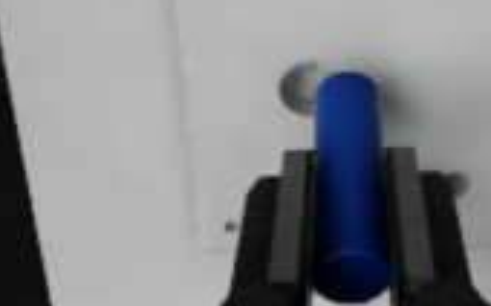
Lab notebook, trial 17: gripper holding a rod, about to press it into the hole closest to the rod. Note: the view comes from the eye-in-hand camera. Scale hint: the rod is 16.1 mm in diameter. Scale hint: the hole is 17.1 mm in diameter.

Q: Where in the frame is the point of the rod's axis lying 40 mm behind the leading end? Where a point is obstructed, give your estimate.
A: x=351, y=237
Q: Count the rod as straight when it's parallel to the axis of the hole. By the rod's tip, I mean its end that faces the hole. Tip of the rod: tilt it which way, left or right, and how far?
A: 2° to the right
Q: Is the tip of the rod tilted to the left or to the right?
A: The tip is tilted to the left.
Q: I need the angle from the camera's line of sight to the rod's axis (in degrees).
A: 44 degrees
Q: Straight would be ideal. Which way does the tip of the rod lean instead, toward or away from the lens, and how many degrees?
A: Toward the lens, 6°
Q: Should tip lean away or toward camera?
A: away
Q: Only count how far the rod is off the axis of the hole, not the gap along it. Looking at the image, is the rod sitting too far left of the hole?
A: No
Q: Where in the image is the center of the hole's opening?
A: x=312, y=90
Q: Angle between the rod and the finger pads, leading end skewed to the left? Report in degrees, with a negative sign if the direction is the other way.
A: 1
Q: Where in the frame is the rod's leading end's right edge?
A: x=379, y=94
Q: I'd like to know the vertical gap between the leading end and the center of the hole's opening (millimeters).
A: 5.6 mm
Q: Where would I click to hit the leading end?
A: x=347, y=94
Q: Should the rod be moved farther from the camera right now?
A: Yes
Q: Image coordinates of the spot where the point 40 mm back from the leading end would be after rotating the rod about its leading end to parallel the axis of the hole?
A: x=344, y=222
